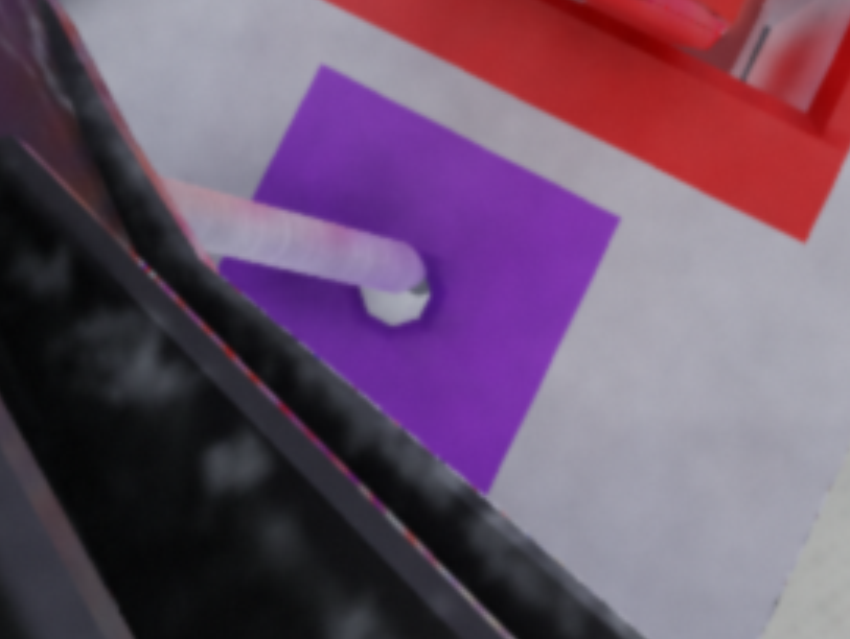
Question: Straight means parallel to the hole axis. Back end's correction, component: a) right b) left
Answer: a
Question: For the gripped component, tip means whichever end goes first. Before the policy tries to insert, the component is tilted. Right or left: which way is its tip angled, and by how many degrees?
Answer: Right, 22 degrees
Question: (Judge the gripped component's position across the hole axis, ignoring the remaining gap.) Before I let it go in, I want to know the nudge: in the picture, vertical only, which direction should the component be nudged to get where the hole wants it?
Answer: Down
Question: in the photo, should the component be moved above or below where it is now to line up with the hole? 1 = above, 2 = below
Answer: 2
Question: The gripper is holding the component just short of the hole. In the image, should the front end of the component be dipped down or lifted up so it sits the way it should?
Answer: up
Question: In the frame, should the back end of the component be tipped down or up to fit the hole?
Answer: down
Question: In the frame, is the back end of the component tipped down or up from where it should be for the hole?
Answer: up
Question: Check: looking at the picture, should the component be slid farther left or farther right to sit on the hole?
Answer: Farther left
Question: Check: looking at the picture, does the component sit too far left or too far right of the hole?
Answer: Too far right
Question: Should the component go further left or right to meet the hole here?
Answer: left
